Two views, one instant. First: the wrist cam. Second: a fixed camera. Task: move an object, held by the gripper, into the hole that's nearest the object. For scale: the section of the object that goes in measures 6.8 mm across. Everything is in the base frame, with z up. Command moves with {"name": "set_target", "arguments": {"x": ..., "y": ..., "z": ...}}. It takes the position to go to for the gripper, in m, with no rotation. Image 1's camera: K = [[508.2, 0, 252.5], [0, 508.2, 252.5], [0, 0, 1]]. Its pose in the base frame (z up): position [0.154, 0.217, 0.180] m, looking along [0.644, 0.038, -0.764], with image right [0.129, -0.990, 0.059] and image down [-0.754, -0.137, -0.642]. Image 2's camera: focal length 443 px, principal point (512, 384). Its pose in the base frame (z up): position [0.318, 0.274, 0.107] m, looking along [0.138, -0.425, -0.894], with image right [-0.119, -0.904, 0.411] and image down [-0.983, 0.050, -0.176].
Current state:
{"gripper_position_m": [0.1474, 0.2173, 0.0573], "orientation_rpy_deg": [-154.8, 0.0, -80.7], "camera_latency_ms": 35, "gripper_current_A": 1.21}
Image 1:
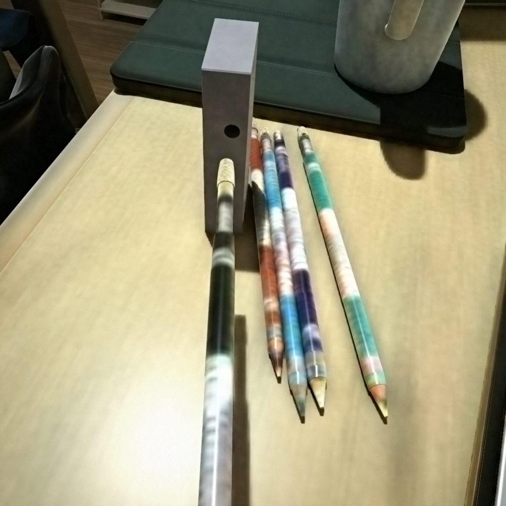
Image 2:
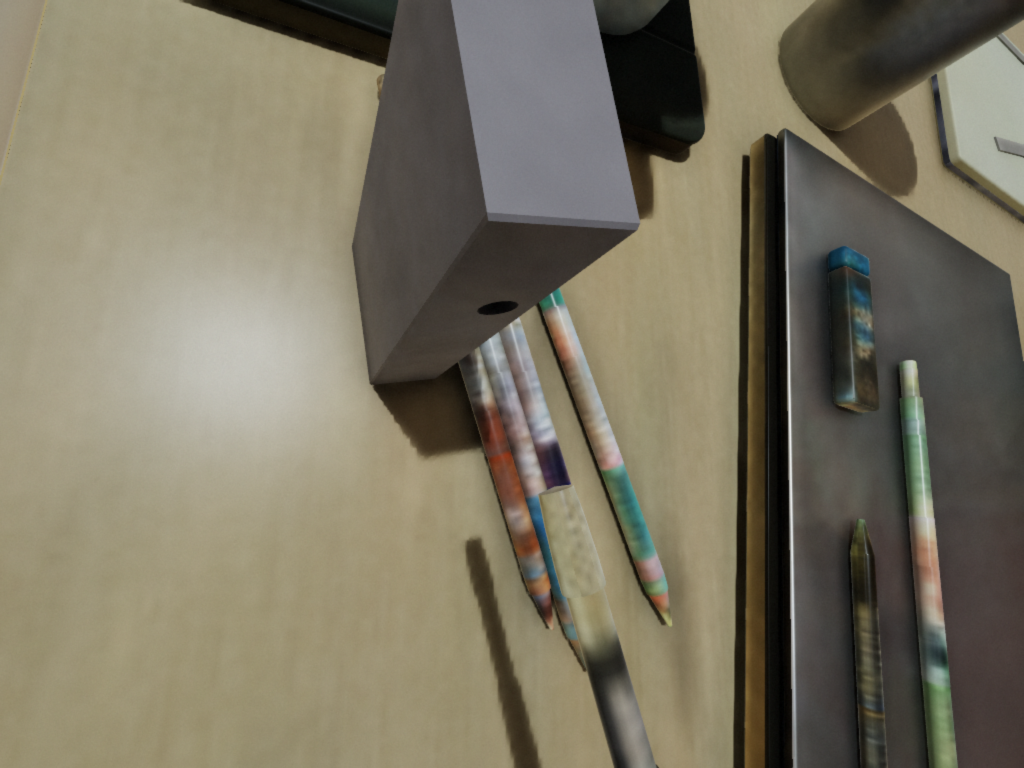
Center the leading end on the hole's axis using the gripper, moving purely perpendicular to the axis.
{"name": "set_target", "arguments": {"x": 0.1474, "y": 0.2182, "z": 0.0498}}
